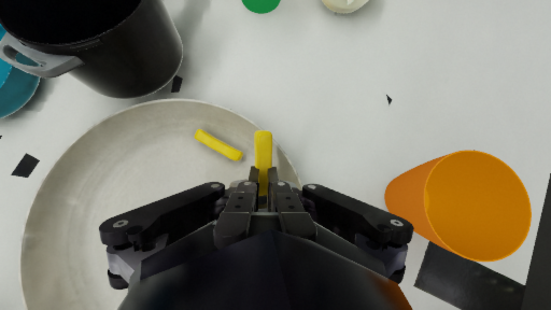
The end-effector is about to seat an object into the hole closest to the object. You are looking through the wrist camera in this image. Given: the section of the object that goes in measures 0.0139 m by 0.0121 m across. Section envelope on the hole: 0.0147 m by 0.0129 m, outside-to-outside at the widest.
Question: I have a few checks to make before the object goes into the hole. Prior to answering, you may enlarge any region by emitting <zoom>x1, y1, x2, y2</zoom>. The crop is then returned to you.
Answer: <zoom>190, 120, 300, 230</zoom>
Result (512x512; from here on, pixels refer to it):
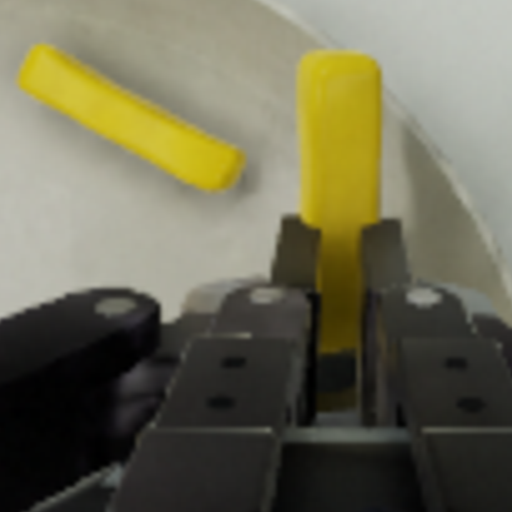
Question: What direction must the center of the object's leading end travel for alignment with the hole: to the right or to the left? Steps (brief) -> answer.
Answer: Leading end at (332, 343), hole at (316, 374)
Gap along the axis ≈ 1.6 mm
Pushed straight in, it lands at (333, 351)
Its miss has a component of 19.2 px to the right
Scale that way ≈ 5.64 px/mm
Offset = 19.2 / 5.64 = 3.4 mm
So: left
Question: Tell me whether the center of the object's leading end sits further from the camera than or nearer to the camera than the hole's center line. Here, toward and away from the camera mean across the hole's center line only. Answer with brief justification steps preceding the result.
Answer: Leading end at (332, 343), hole at (316, 374)
Gap along the axis ≈ 1.6 mm
Pushed straight in, it lands at (333, 351)
Its miss has a component of 21.2 px further from the camera
Scale that way ≈ 2.72 px/mm
Offset = 21.2 / 2.72 = 7.8 mm
So: further
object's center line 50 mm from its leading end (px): (340, 74)
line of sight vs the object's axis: 63°
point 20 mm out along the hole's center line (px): (306, 269)
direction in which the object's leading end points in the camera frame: [-0.05, 0.96, 0.28]
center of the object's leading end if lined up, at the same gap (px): (315, 366)
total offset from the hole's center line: 8.5 mm
